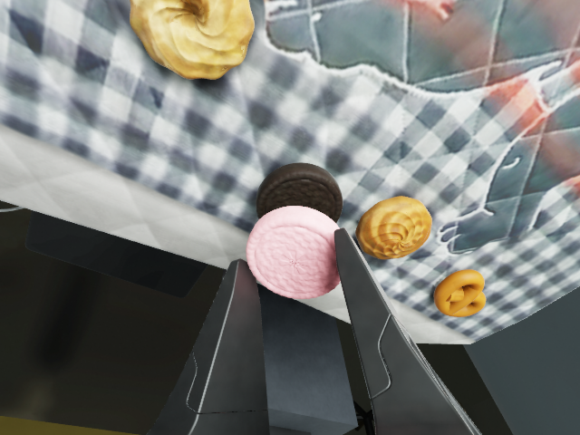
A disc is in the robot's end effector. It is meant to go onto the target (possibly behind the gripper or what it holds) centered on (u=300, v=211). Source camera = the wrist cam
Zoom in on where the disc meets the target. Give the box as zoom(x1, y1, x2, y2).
zoom(210, 100, 420, 310)
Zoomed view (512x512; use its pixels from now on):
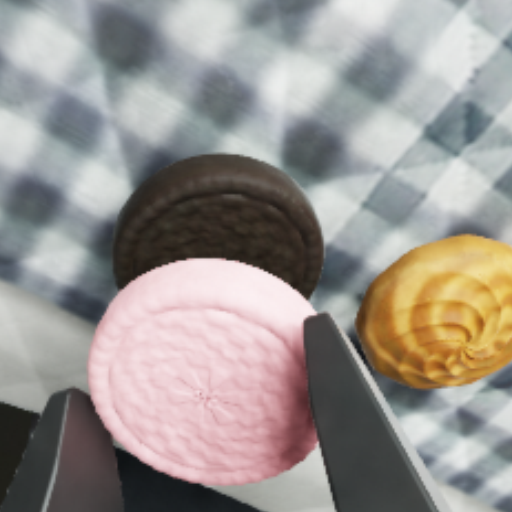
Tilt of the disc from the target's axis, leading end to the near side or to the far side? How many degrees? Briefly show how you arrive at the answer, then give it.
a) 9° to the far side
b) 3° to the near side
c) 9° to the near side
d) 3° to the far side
Leading end at (216, 360)
10 mm back along its center line: (205, 397)
If it were straight, that would be at (221, 403)
The difference has a component of 6.6 px to the near side
At about 4.54 px/mm, that's 6.6 / 4.54 = 1.5 mm
Its rear end leans asin(1.5 / 10) = 9° that way, so its leading end points to the far side
=> a
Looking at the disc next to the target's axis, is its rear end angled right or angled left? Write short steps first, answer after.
Leading end at (216, 360)
10 mm back along its center line: (205, 397)
If it were straight, that would be at (221, 403)
The difference has a component of 14.6 px left
At about 6.48 px/mm, that's 14.6 / 6.48 = 2.3 mm
Its rear end leans asin(2.3 / 10) = 13° that way, so its leading end points right
=> Left
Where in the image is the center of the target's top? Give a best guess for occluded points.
(220, 271)
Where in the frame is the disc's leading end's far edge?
(225, 449)
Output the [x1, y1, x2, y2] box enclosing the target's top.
[114, 178, 322, 349]
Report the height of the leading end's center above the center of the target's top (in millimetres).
25.3 mm
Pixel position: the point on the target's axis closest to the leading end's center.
(234, 359)
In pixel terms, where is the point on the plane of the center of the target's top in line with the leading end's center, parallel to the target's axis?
(204, 271)
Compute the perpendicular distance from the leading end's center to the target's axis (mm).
3.0 mm
